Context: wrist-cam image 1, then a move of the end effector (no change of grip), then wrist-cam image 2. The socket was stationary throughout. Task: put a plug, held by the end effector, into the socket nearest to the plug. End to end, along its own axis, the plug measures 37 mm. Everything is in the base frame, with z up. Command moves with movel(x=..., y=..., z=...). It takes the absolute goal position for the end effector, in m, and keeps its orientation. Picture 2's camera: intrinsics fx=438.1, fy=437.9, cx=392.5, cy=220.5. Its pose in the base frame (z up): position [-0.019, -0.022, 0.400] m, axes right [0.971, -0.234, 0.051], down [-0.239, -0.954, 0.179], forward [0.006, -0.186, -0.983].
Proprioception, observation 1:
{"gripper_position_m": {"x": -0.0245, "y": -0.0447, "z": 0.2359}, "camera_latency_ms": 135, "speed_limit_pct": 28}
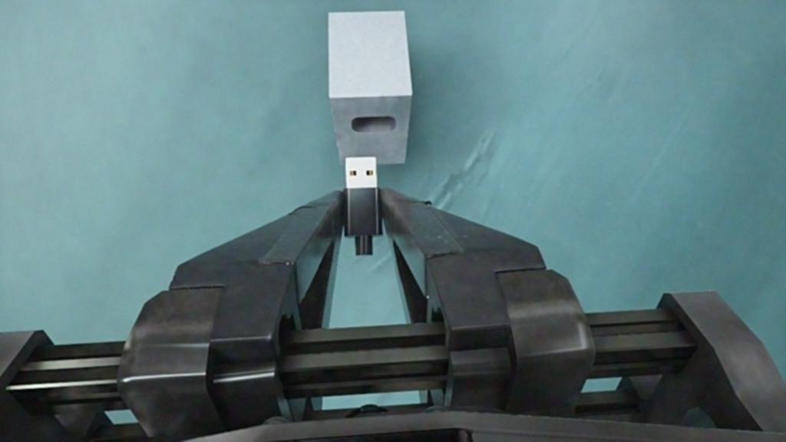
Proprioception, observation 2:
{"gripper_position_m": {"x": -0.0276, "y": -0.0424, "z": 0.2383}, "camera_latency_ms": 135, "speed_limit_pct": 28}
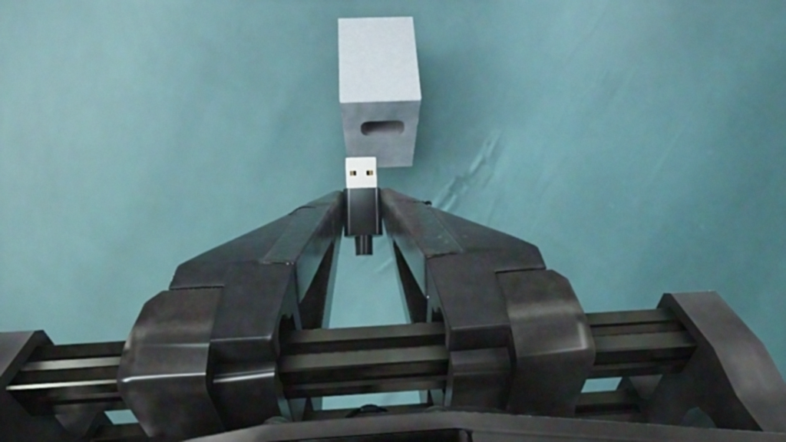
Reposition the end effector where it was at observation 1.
movel(x=-0.0245, y=-0.0447, z=0.2359)
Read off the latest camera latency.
135 ms
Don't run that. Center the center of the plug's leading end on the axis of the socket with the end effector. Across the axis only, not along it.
movel(x=-0.0187, y=-0.0442, z=0.2382)
